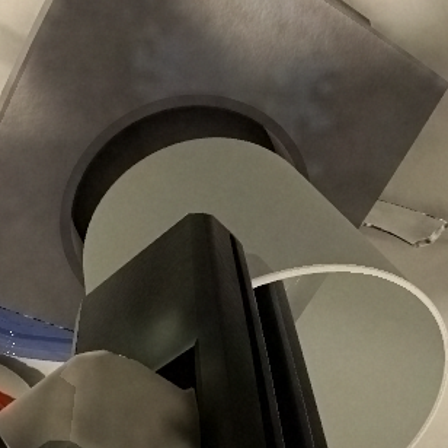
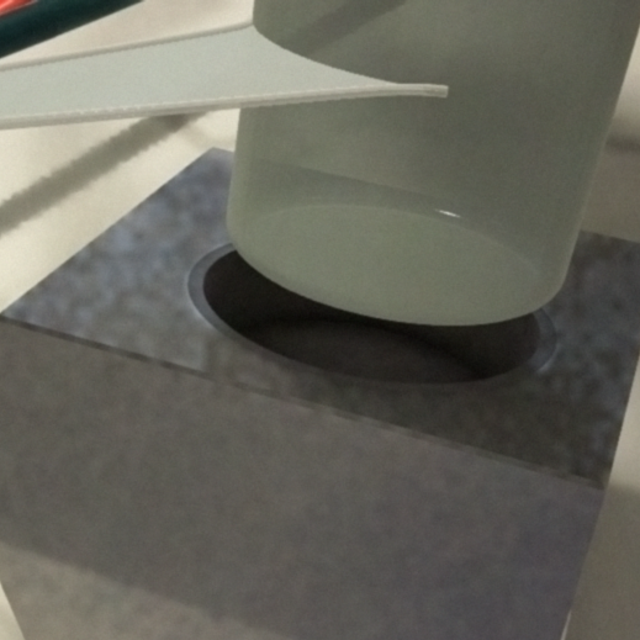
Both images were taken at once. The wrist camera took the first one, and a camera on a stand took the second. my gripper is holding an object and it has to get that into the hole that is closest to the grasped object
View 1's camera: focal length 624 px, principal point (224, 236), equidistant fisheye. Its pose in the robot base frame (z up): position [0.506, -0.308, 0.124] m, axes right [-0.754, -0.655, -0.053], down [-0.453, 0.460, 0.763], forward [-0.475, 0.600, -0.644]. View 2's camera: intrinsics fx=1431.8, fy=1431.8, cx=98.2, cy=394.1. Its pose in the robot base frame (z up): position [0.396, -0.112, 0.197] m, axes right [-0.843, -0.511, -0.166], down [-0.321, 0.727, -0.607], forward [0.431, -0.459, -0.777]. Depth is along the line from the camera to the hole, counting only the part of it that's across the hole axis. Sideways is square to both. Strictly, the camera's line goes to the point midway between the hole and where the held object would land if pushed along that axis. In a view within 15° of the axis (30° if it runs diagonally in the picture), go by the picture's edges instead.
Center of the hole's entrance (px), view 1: (190, 220)
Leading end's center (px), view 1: (202, 248)
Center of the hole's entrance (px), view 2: (369, 303)
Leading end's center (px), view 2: (389, 259)
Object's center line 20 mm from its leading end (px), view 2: (419, 116)
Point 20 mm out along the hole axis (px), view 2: (396, 166)
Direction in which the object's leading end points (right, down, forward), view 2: [-0.10, 0.87, 0.47]
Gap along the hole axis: 7.6 mm
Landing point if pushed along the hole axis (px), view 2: (379, 310)
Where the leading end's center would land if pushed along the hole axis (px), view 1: (194, 229)
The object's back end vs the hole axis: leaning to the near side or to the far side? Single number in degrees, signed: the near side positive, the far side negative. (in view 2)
-0.4
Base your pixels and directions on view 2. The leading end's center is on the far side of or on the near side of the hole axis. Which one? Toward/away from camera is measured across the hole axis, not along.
Near side
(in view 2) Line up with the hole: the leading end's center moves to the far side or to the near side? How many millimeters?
1.7 mm to the far side
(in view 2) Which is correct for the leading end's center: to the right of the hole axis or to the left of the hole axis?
Right
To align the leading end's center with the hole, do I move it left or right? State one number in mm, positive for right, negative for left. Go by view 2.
-1.4
